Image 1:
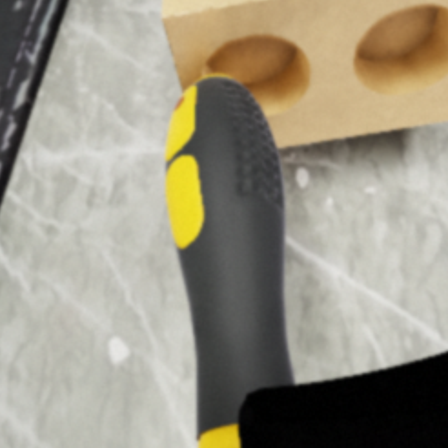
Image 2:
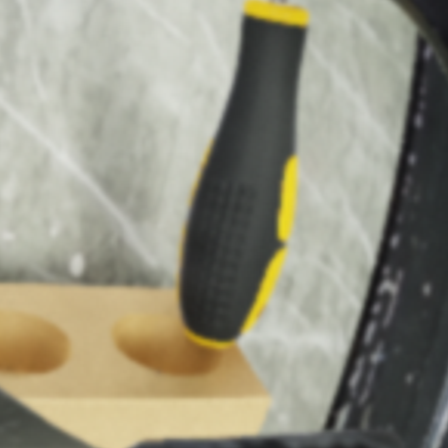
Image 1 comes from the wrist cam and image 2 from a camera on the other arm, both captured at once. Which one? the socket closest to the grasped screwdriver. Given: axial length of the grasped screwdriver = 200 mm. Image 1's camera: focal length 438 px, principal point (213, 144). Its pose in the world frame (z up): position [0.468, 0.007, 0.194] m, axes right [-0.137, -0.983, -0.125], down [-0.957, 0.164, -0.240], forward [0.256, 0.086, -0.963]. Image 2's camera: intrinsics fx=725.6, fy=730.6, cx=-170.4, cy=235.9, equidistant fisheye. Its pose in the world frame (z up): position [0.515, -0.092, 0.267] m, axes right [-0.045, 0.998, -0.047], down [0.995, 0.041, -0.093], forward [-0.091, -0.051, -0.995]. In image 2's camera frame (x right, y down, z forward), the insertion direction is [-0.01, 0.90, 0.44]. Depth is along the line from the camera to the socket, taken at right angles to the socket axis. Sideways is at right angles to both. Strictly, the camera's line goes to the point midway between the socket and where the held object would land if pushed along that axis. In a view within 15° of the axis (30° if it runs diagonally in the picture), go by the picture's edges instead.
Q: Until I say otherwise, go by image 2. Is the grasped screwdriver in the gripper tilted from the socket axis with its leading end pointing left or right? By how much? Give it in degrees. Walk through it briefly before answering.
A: Leading end at (210, 334)
50 mm back along its center line: (247, 182)
If it were straight, that would be at (251, 184)
The difference has a component of 3.6 px left
At about 3.36 px/mm, that's 3.6 / 3.36 = 1.1 mm
Its tail end leans asin(1.1 / 50) = 1° that way, so its leading end points right
Answer: 1° right
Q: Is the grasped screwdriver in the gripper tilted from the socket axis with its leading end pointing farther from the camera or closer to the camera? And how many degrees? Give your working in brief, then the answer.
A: If it were straight, the grasped screwdriver would be seen about 61° from end-on
It's seen about 62° from end-on
Its tail end leans 62 - 61 = 1° farther from the camera, so its leading end points closer to the camera
Answer: 1° closer
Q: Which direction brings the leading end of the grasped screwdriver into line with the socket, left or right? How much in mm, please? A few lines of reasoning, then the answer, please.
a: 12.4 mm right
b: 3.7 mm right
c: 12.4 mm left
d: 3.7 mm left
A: Leading end at (210, 334), socket at (167, 343)
Gap along the axis ≈ 3.0 mm
Pushed straight in, it lands at (207, 342)
Its miss has a component of 38.3 px right
Scale that way ≈ 3.09 px/mm
Offset = 38.3 / 3.09 = 12.4 mm
Answer: c
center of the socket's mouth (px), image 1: (256, 79)
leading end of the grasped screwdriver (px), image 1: (214, 92)
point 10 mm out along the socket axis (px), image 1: (260, 97)
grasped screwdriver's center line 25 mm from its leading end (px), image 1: (220, 146)
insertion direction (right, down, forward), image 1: [-0.05, -0.69, 0.72]
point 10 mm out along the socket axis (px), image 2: (175, 315)
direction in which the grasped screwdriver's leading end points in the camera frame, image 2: [-0.01, 0.91, 0.42]
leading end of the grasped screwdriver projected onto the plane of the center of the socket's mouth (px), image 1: (214, 87)
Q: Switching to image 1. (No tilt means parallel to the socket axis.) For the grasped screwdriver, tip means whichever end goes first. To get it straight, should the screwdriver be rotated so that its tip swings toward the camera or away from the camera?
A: Away from the camera
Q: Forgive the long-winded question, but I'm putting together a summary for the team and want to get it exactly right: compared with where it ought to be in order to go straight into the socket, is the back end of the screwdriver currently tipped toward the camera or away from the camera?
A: Away
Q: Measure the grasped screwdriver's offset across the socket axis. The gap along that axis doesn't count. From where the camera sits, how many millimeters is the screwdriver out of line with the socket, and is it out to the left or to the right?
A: 14.4 mm, to the left
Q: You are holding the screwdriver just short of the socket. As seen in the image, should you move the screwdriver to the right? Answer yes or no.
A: Yes
